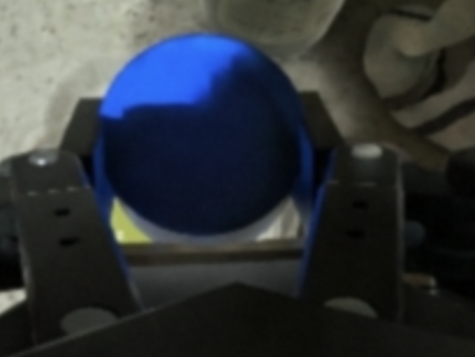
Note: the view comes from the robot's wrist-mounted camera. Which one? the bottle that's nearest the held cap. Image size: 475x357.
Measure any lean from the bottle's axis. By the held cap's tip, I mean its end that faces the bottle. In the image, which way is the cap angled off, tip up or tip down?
Tip down

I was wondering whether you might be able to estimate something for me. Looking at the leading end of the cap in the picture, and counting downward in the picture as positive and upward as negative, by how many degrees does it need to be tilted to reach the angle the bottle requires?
-4°

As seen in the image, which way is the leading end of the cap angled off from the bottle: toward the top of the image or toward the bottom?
bottom

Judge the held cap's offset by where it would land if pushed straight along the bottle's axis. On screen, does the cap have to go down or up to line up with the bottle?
Up

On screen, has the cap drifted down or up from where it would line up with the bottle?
Down

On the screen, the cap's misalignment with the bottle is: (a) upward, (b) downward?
(b) downward

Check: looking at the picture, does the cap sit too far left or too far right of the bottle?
Too far right
